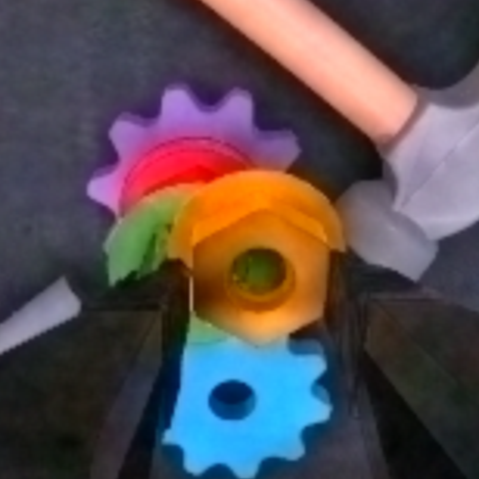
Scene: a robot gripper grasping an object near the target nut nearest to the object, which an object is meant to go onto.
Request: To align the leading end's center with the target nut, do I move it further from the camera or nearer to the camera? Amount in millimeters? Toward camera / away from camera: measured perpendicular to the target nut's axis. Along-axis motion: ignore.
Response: 4 mm further
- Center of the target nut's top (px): (194, 269)
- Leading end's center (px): (257, 254)
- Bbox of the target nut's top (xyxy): [107, 185, 282, 346]
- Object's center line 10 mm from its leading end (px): (259, 275)
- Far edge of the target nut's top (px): (197, 347)
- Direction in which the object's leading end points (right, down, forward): [-0.03, -0.41, 0.91]
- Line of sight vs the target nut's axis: 23°
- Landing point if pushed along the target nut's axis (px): (256, 248)
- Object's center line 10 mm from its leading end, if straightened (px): (259, 275)
